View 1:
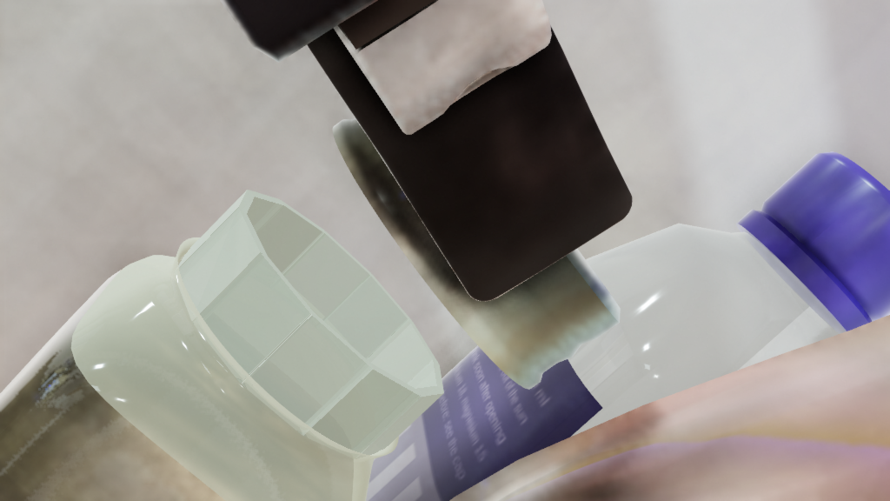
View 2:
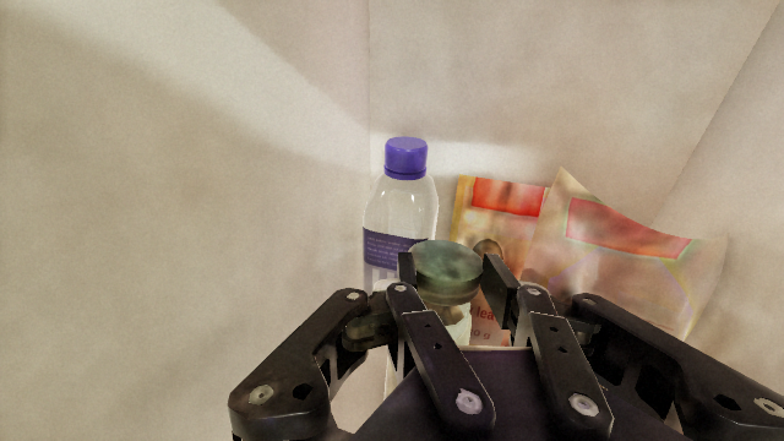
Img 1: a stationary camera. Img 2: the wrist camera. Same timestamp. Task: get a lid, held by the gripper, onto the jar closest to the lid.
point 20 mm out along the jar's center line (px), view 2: (441, 276)
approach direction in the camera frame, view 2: [-0.03, 0.85, 0.53]
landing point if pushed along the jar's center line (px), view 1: (373, 315)
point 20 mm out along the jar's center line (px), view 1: (448, 190)
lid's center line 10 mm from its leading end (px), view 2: (443, 266)

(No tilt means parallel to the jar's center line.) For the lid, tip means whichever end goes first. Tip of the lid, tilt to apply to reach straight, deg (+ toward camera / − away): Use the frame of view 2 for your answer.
-8°

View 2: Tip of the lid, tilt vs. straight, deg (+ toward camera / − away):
8°
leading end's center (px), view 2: (440, 280)

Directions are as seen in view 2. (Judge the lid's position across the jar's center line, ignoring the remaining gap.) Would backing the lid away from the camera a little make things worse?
Yes

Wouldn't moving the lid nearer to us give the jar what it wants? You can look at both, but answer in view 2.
Yes
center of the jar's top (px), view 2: (437, 301)
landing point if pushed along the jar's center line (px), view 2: (438, 295)
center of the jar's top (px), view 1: (345, 291)
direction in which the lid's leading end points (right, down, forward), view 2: [-0.07, 0.90, 0.42]
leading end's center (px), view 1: (434, 256)

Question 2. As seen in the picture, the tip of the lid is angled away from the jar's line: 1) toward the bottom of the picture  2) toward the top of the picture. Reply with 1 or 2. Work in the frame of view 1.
2

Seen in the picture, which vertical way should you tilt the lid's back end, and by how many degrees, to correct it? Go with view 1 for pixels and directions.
Up, 7°
